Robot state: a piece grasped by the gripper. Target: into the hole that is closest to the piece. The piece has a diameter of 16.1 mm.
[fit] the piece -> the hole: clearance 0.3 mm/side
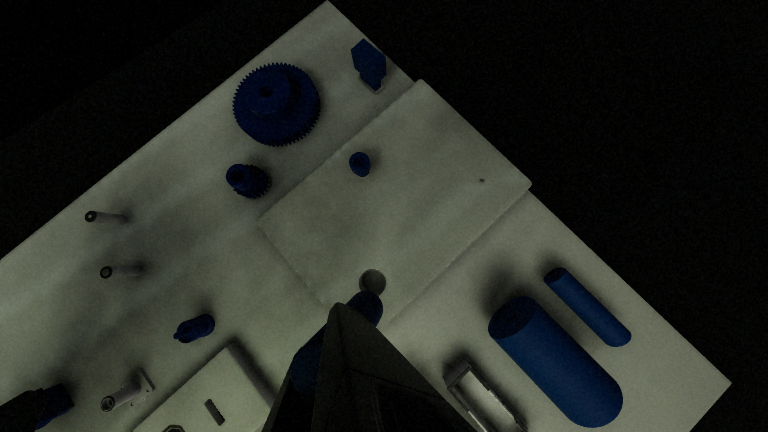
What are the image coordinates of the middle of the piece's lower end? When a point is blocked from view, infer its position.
(366, 307)
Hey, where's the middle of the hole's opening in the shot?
(372, 282)
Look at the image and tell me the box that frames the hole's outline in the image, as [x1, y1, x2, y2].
[358, 269, 385, 296]
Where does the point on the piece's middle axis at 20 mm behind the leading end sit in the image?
(352, 326)
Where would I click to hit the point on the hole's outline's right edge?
(385, 282)
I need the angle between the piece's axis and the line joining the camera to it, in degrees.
26
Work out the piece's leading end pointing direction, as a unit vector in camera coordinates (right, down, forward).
[0.20, 0.01, 0.98]
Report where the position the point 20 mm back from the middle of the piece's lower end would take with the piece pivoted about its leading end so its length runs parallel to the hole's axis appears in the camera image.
(360, 319)
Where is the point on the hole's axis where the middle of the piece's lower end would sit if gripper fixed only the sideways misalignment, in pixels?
(366, 292)
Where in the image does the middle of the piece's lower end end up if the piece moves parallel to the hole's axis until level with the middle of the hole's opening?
(372, 294)
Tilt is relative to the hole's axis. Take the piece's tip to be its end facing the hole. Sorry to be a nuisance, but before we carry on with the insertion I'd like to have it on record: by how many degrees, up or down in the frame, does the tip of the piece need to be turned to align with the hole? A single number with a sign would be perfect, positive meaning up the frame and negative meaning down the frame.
-8°
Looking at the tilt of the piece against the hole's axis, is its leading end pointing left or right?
Right
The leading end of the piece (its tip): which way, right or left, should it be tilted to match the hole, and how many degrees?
Left, 9°
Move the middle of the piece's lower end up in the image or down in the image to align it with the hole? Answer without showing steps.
Up
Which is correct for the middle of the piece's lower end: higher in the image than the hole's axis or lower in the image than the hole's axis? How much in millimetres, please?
7 mm lower
